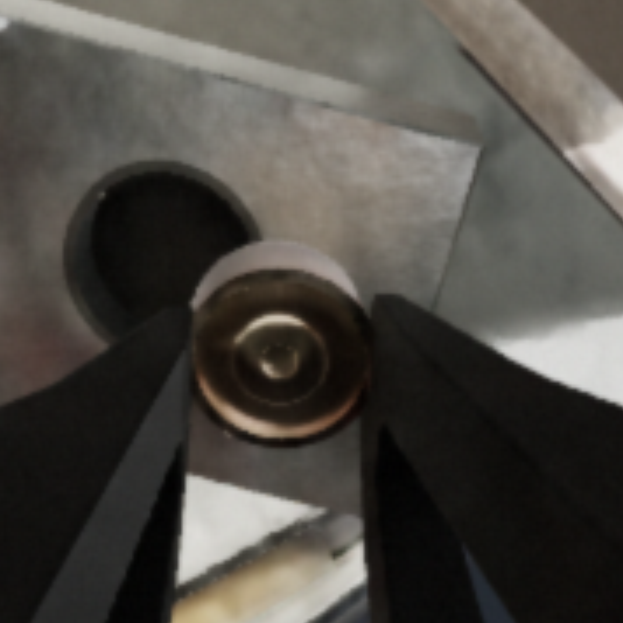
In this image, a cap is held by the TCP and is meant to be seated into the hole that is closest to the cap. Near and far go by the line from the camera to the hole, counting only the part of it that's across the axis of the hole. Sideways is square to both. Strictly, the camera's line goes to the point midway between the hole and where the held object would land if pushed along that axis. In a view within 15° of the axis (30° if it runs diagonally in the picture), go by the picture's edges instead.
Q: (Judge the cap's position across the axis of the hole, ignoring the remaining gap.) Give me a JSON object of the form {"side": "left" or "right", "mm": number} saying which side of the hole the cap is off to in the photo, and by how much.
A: {"side": "right", "mm": 15}
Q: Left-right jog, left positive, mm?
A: 15 mm
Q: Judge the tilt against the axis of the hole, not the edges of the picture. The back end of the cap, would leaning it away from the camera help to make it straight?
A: Yes
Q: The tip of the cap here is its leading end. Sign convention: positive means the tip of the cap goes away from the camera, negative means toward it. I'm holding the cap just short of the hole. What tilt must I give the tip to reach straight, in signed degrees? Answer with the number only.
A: -3
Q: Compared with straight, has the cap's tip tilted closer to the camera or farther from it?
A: Farther from the camera.
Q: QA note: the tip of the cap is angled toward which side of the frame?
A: Left
